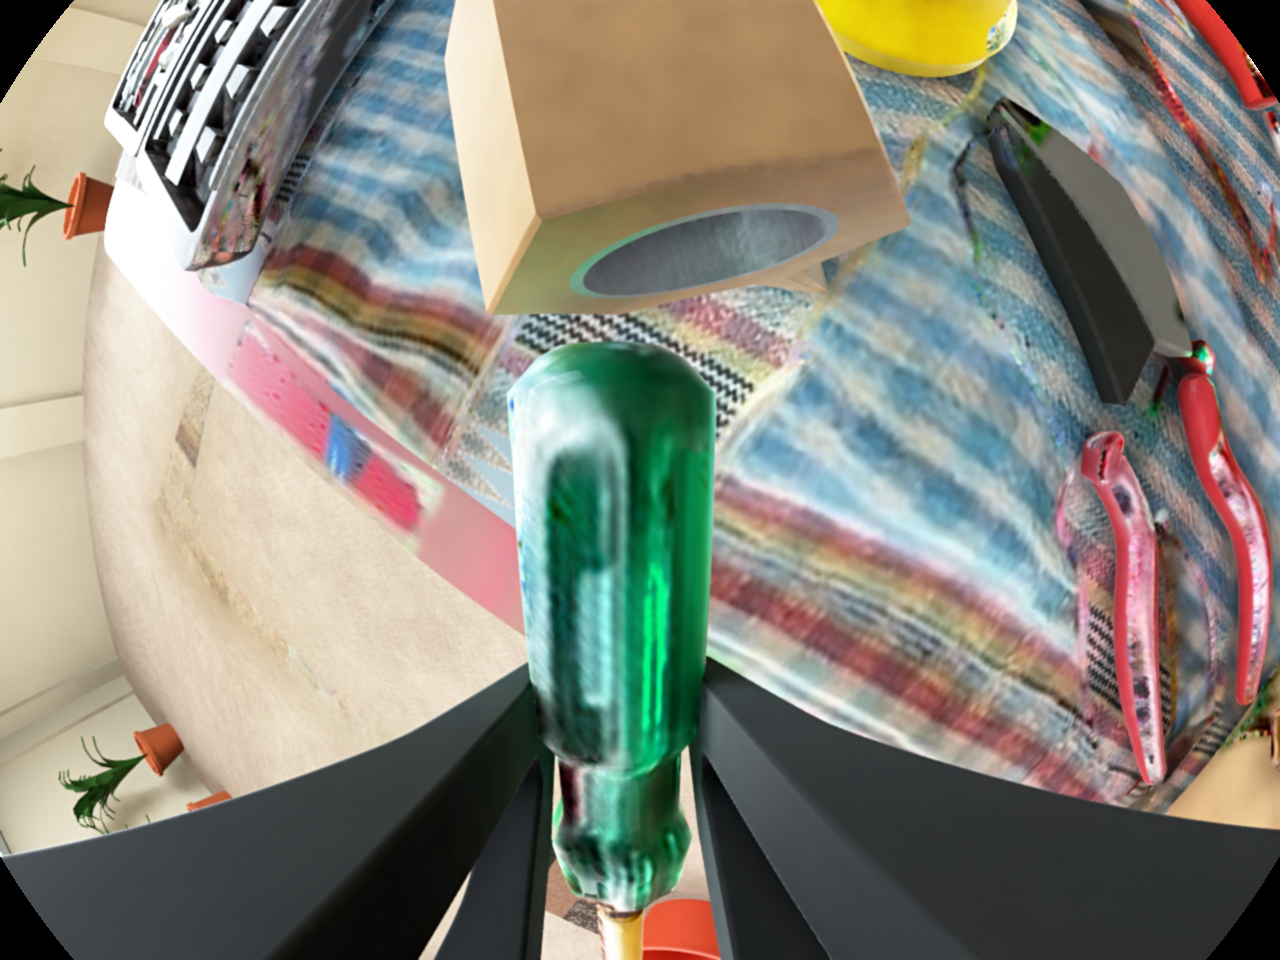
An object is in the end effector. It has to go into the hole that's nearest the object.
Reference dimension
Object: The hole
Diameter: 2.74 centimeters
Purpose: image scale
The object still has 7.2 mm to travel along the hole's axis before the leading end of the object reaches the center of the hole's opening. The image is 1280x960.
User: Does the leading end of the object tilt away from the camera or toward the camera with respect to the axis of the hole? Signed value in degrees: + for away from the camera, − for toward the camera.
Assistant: 2
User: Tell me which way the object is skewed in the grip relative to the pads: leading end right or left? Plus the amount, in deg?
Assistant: right, 1 deg
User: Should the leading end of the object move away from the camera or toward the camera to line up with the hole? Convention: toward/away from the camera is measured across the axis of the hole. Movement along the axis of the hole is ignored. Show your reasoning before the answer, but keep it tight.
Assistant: Leading end at [610, 349], hole at [705, 257]
Gap along the axis ≈ 7.2 mm
Pushed straight in, it lands at [596, 290]
Its miss has a component of 6.4 px away from the camera
Scale that way ≈ 2.16 px/mm
Offset = 6.4 / 2.16 = 3.0 mm
Final answer: toward
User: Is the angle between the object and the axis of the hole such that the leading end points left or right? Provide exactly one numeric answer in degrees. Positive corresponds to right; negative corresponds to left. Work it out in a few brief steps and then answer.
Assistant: Leading end at [610, 349]
50 mm back along its center line: [615, 735]
If it were straight, that would be at [699, 723]
The difference has a component of 82.3 px left
At about 7.27 px/mm, that's 82.3 / 7.27 = 11.3 mm
Its rear end leans asin(11.3 / 50) = 13° that way, so its leading end points right
Final answer: 13
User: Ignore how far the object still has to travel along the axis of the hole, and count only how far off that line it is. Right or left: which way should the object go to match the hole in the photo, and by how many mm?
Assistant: Right, 12.8 mm
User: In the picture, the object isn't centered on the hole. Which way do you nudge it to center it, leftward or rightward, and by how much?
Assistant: Rightward, 12.8 mm
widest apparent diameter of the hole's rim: 249 px
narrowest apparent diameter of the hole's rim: 64 px
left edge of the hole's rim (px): [584, 286]
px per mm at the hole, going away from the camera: 2.4
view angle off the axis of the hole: 75 deg
